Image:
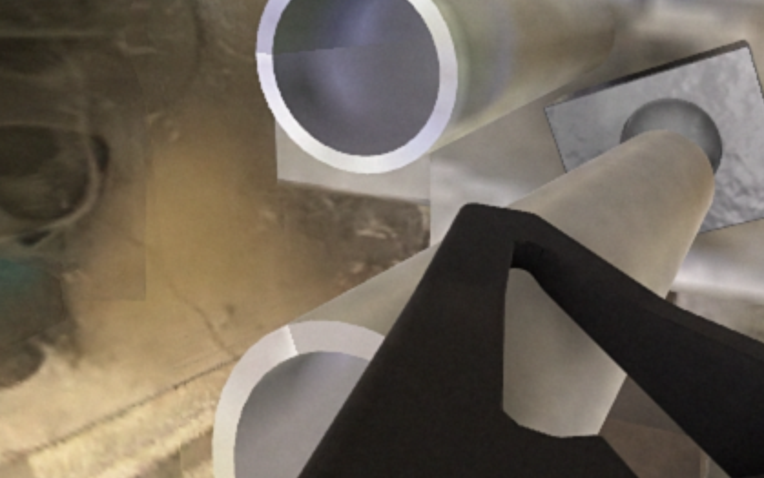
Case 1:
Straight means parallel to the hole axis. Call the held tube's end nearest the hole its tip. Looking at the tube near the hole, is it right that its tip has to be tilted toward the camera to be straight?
Yes

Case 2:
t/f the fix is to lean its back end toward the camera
false

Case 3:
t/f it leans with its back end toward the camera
true

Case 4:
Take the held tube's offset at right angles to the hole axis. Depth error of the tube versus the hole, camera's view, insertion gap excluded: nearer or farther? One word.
farther

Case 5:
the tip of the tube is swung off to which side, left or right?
right
